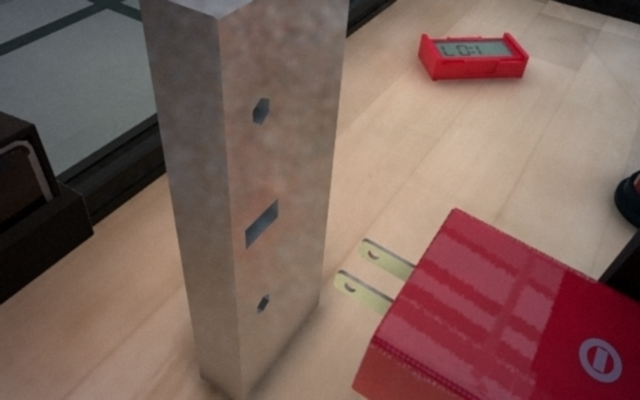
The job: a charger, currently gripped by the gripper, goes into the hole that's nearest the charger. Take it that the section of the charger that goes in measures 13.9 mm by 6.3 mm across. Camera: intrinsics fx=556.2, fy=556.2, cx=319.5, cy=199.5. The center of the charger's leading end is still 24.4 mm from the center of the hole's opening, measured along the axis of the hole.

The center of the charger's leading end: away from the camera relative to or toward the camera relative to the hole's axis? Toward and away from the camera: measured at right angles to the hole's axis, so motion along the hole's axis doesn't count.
Away
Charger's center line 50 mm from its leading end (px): [534, 368]
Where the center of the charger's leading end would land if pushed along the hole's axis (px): [269, 222]
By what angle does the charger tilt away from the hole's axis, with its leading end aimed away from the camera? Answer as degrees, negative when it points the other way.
-5
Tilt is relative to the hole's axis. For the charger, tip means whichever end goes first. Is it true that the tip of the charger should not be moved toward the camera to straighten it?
Yes
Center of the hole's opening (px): [262, 223]
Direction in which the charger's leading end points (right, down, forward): [-0.84, -0.47, 0.27]
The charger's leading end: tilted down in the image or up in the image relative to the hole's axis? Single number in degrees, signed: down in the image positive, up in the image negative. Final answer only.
-4
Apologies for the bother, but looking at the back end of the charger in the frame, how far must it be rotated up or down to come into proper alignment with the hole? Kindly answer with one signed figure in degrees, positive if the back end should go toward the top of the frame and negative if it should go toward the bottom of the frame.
+4°
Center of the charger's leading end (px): [348, 260]
